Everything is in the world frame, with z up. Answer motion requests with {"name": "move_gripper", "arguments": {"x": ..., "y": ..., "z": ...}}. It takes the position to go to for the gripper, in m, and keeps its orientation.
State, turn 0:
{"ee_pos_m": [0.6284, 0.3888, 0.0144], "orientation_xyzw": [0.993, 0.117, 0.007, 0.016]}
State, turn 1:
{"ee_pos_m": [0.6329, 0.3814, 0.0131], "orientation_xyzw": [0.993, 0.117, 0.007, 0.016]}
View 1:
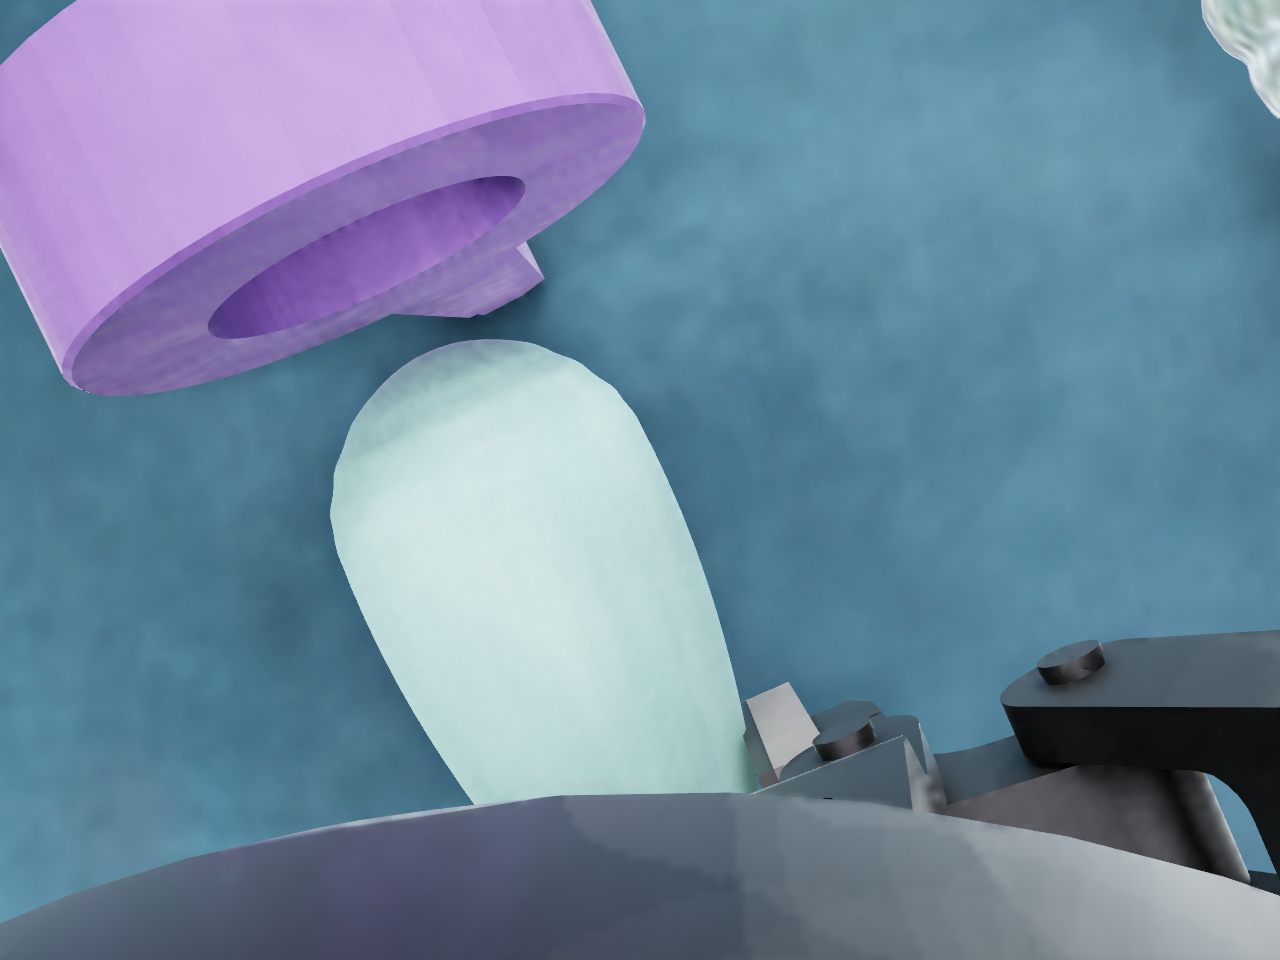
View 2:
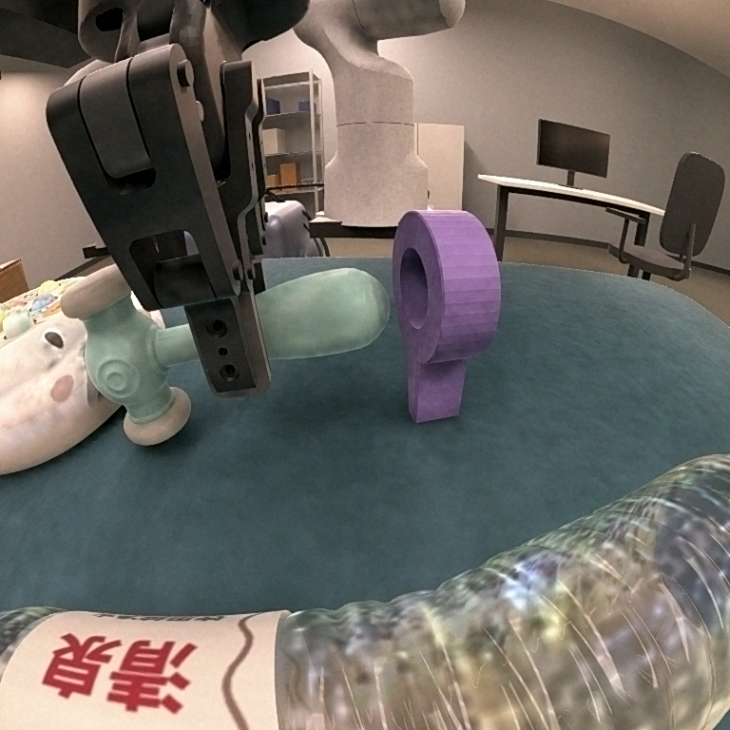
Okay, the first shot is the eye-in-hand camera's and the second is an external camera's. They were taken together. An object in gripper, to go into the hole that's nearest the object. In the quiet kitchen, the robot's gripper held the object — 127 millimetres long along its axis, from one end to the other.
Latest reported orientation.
[0.993, 0.117, 0.007, 0.016]

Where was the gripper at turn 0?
[0.6284, 0.3888, 0.0144]

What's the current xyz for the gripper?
[0.6329, 0.3814, 0.0131]
